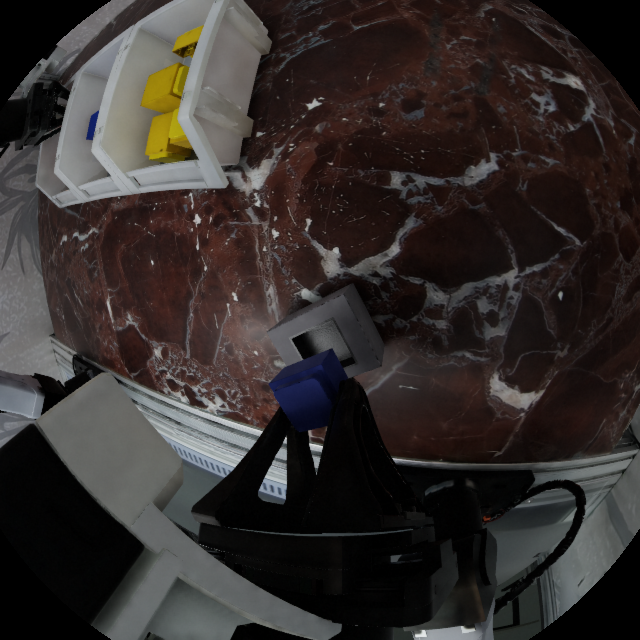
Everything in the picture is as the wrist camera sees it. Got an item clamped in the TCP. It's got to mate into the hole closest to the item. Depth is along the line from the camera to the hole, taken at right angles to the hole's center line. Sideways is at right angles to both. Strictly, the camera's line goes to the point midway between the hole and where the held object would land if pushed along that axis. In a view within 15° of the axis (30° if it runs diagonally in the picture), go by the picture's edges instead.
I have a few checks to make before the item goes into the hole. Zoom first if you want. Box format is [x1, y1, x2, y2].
[250, 290, 410, 450]
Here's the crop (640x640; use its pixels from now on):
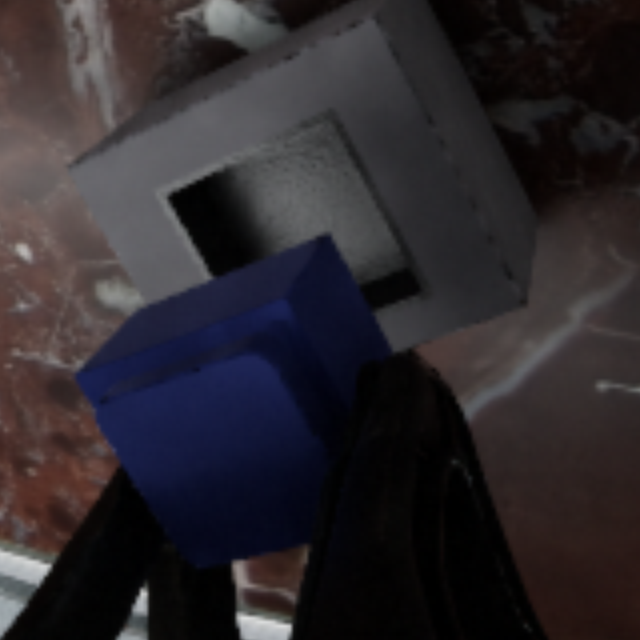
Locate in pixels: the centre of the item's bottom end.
(283, 372)
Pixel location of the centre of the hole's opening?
(291, 243)
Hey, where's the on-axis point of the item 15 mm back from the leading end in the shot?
(247, 430)
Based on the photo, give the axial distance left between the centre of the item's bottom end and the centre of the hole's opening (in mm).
37.0
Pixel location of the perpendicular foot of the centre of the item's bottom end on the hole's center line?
(220, 354)
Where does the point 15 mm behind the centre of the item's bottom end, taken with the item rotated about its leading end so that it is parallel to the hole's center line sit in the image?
(250, 433)
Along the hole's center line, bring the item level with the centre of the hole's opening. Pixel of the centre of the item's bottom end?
(344, 257)
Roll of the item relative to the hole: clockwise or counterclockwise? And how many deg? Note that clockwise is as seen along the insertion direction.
0 deg
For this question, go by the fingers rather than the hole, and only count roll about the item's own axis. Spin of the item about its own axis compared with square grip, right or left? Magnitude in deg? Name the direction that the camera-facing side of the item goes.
0 deg
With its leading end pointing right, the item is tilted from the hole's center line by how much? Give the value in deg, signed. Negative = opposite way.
2
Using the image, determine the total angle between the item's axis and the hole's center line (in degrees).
2
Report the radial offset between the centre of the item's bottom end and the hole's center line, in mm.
9.2
